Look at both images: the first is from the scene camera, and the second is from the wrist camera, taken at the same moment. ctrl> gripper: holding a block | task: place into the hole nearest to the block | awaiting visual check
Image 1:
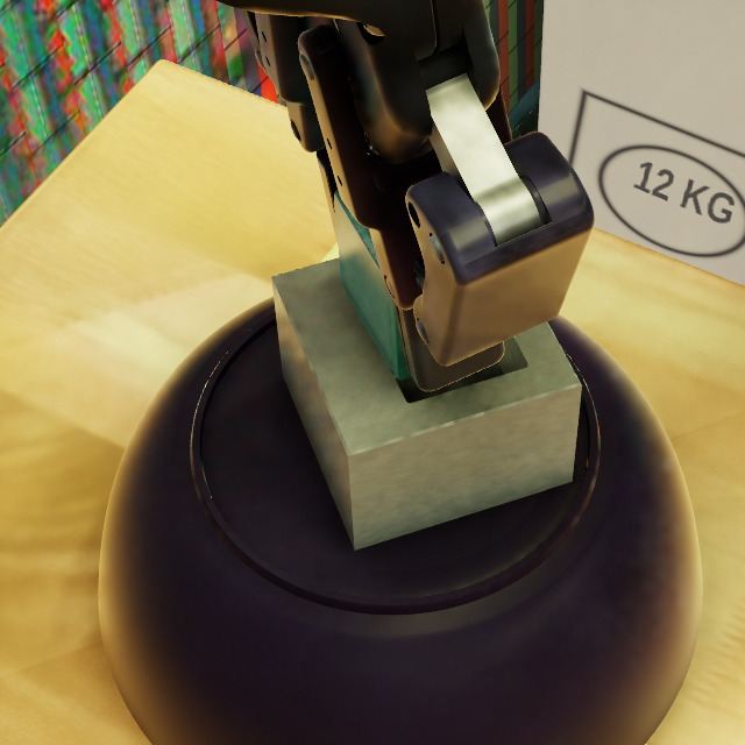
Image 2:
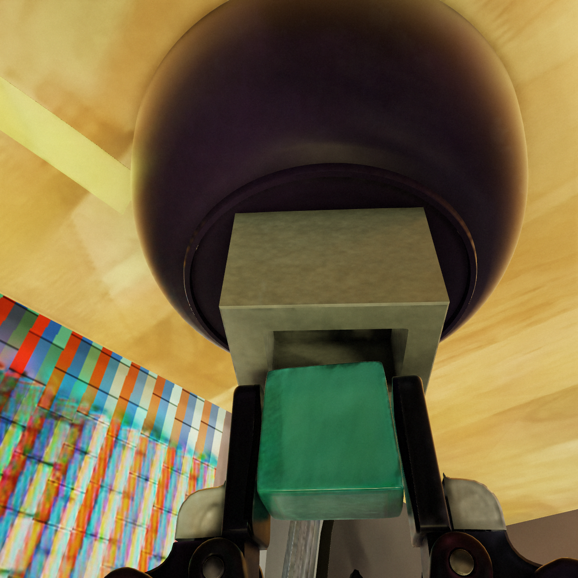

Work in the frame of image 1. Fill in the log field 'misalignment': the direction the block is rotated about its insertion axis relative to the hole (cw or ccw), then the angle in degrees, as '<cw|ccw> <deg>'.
ccw 6
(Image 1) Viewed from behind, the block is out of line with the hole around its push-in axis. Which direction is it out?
Counterclockwise
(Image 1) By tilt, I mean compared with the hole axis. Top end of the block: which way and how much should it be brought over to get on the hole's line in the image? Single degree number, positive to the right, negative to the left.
3°
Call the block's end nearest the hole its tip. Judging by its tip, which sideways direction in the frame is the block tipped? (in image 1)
Right
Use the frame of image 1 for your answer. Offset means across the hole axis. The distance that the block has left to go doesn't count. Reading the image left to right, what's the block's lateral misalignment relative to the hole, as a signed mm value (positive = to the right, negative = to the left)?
-5.4 mm
